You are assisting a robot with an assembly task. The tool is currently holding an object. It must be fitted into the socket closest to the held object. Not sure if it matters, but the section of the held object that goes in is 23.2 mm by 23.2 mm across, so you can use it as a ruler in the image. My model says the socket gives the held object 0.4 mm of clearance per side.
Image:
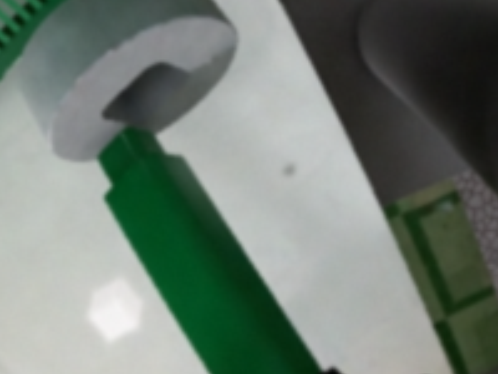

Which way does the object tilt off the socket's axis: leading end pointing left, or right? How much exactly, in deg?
right, 1°
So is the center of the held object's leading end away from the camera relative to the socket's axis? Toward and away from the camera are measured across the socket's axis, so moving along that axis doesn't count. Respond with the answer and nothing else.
yes
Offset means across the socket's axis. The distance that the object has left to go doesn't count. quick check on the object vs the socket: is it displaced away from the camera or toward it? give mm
away from the camera, 17.3 mm
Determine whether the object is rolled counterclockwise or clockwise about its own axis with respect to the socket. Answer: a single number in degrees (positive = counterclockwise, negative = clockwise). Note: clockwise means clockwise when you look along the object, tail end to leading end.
+3
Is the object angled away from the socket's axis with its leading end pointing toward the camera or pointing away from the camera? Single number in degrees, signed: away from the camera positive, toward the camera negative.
+5
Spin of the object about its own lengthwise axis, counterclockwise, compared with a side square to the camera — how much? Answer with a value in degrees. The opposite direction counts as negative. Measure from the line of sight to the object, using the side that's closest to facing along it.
+29
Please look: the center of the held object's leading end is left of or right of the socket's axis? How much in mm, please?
left, 13.8 mm
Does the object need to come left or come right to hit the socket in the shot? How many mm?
Right, 13.8 mm
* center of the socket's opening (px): [146, 94]
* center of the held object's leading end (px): [124, 144]
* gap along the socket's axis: 2.0 mm
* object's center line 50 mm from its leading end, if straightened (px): [209, 273]
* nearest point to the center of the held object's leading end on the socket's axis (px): [150, 99]
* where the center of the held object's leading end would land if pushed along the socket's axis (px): [121, 139]
